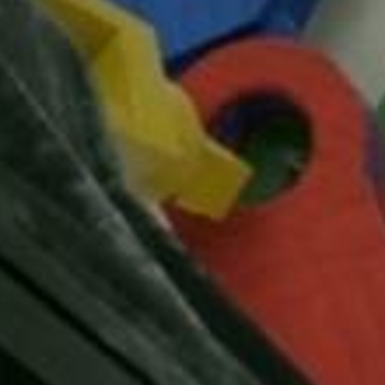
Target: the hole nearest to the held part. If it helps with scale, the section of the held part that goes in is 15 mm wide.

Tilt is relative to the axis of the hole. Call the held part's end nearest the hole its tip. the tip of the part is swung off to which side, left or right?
right

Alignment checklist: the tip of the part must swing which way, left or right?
left

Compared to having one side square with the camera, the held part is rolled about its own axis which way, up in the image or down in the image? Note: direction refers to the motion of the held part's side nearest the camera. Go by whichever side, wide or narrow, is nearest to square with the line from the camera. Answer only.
Down

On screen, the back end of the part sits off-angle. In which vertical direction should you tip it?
Up

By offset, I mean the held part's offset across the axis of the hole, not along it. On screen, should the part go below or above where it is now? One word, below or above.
above

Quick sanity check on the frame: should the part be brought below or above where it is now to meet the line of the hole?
Above

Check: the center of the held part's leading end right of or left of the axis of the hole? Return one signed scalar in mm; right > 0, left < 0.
-3.7

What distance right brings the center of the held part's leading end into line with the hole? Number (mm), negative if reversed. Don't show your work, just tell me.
3.7
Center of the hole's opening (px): x=252, y=143
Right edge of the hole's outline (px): x=312, y=132
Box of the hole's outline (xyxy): [195, 85, 312, 204]
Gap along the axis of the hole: 10.3 mm
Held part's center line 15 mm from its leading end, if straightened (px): x=168, y=136
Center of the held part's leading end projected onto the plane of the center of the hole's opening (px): x=234, y=194
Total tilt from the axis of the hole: 9 deg
